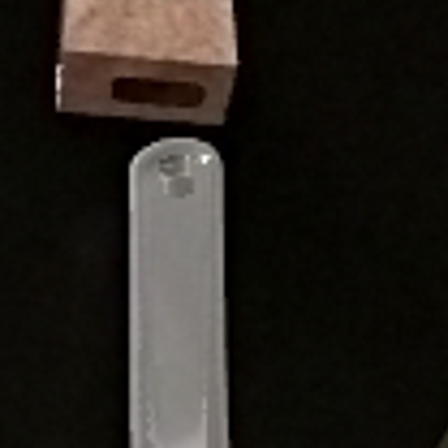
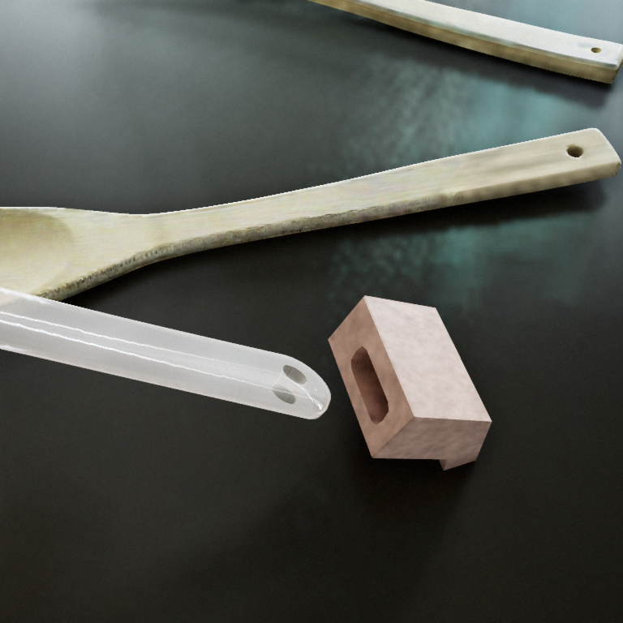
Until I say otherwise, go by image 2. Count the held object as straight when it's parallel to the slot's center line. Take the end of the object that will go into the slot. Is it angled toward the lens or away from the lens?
Away from the lens

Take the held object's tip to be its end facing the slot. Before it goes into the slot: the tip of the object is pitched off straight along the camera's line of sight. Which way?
Away from the lens

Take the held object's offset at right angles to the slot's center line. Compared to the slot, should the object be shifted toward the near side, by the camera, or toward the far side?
Toward the far side, 3 mm.

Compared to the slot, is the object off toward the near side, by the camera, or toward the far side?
Toward the near side, 3 mm.

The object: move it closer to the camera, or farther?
Farther

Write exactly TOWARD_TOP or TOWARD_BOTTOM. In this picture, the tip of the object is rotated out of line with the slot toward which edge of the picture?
TOWARD_BOTTOM

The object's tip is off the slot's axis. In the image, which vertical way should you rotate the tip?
Up

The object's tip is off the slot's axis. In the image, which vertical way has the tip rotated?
Down

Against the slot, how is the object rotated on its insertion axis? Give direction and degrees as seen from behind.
Anticlockwise 16°

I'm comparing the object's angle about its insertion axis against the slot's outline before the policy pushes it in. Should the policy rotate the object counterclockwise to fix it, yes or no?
No.

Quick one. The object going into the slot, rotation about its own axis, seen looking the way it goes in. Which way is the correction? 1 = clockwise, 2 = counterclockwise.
1

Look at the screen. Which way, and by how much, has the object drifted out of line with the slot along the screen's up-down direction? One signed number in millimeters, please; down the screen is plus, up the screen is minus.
+3 mm

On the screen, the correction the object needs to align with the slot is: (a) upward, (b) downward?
(a) upward

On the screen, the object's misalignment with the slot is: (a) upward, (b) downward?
(b) downward
